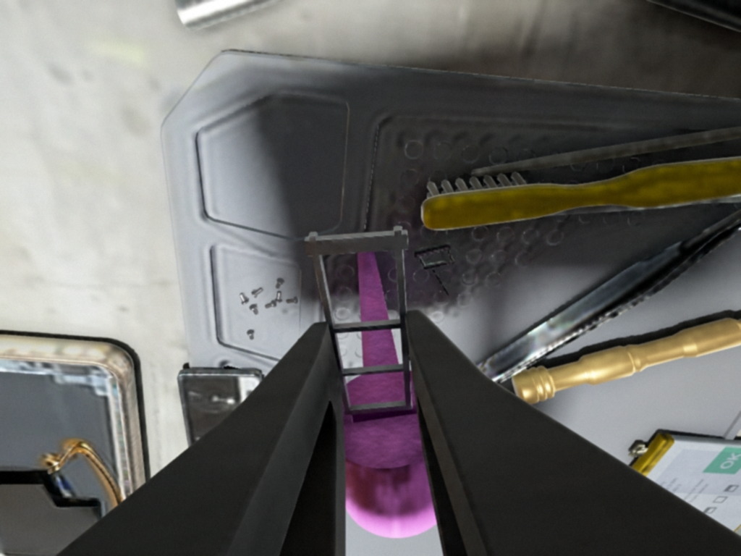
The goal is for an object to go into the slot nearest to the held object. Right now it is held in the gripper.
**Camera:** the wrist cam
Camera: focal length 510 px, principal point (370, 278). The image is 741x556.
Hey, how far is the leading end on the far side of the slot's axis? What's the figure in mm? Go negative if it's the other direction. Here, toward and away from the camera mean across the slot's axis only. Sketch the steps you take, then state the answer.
Leading end at (378, 411), slot at (387, 413)
Gap along the axis ≈ 1.1 mm
Pushed straight in, it lands at (379, 415)
Its miss has a component of 0.6 px towards the camera
Scale that way ≈ 3.77 px/mm
Offset = 0.6 / 3.77 = 0.2 mm
=> -0.2
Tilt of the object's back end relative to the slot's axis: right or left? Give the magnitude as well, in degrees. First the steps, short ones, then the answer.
Leading end at (378, 411)
30 mm back along its center line: (361, 293)
If it were straight, that would be at (359, 294)
The difference has a component of 2.8 px right
At about 5.77 px/mm, that's 2.8 / 5.77 = 0.5 mm
Its back end leans asin(0.5 / 30) = 1° that way, so its leading end points left
=> right, 1 degree
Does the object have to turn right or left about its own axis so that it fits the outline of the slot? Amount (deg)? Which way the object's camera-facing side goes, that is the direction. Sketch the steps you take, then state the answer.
Across its leading end, its midline runs from (344, 413) to (413, 410)
Matched to the slot, that would run from (344, 416) to (412, 407)
So it's rolled about 7° left
=> right, 7 degrees
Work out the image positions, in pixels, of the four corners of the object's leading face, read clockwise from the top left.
(344, 410), (412, 407), (413, 413), (344, 416)
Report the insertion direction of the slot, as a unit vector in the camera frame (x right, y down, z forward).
[0.12, 0.82, 0.56]
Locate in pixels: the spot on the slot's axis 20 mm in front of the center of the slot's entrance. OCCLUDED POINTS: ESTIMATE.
(376, 340)
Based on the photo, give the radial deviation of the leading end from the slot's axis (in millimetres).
1.8 mm
